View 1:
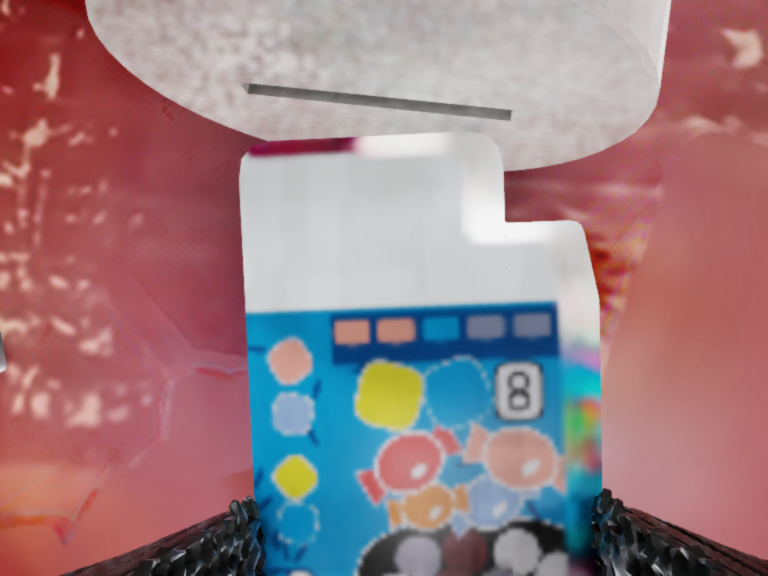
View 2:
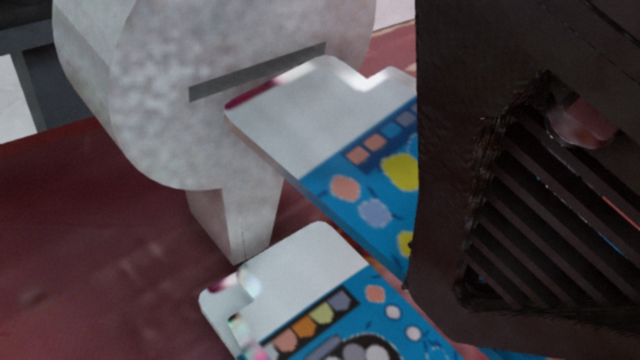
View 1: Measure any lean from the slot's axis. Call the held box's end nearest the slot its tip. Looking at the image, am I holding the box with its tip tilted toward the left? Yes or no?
Yes

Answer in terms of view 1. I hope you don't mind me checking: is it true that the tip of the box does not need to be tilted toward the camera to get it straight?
Yes

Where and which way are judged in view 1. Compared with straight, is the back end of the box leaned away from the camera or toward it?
Away from the camera

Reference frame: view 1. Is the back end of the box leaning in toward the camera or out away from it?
away
